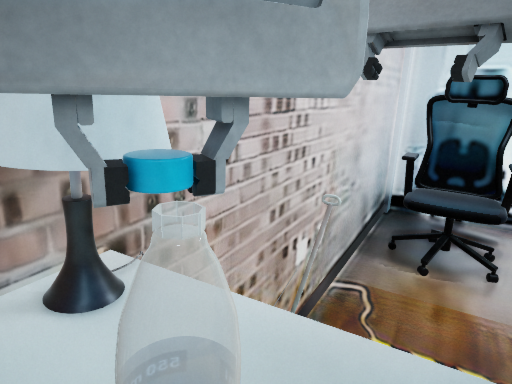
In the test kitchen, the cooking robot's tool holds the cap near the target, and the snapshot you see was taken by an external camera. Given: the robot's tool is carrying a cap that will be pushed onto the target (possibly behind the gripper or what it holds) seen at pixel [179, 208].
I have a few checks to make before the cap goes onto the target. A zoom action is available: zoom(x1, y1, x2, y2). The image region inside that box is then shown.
zoom(80, 120, 240, 280)
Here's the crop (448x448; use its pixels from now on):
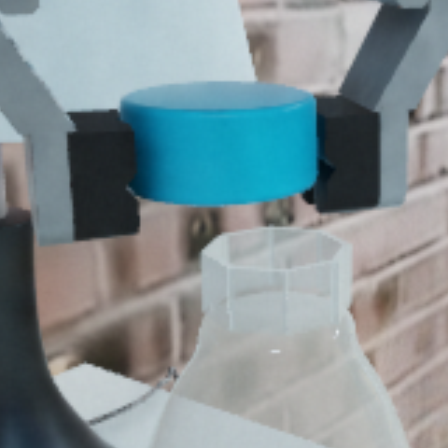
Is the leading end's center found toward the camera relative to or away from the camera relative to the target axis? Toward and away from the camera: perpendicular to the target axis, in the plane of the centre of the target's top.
toward
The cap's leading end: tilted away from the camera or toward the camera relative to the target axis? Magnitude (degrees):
1 degree toward
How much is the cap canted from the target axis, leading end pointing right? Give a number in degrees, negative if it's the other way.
1
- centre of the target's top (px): [277, 247]
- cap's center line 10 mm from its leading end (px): [220, 124]
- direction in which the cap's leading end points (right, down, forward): [-0.03, 0.97, 0.26]
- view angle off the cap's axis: 76 degrees
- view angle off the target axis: 72 degrees
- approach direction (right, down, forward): [-0.05, 0.96, 0.27]
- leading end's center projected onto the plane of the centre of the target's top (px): [224, 253]
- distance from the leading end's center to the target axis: 9.2 mm
